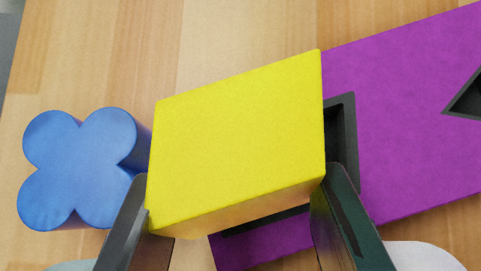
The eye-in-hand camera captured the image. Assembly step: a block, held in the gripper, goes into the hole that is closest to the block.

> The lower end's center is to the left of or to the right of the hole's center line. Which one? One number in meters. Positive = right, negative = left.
-0.013
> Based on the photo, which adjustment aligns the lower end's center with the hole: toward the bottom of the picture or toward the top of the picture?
up
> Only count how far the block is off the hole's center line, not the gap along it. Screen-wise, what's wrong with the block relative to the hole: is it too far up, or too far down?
It's too far down on the screen.
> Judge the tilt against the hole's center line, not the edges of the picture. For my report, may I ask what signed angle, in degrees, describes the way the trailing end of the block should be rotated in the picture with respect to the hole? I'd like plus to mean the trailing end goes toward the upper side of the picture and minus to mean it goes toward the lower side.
-4°
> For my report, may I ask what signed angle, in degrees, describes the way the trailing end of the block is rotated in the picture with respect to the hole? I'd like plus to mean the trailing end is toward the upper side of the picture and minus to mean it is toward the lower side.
+4°
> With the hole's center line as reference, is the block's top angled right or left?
left
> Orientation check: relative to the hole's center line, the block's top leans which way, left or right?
left
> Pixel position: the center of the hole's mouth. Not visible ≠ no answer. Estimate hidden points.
(290, 162)
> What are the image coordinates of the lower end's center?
(251, 174)
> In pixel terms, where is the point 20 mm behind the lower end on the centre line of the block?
(244, 159)
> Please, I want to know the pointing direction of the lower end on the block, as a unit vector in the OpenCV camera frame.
[0.12, 0.30, 0.95]
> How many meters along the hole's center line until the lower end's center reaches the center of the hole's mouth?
Hard to tell from nearly end-on: probably 0.005 to 0.018 m. A side view would settle it.
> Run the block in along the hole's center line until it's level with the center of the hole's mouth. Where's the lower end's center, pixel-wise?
(252, 177)
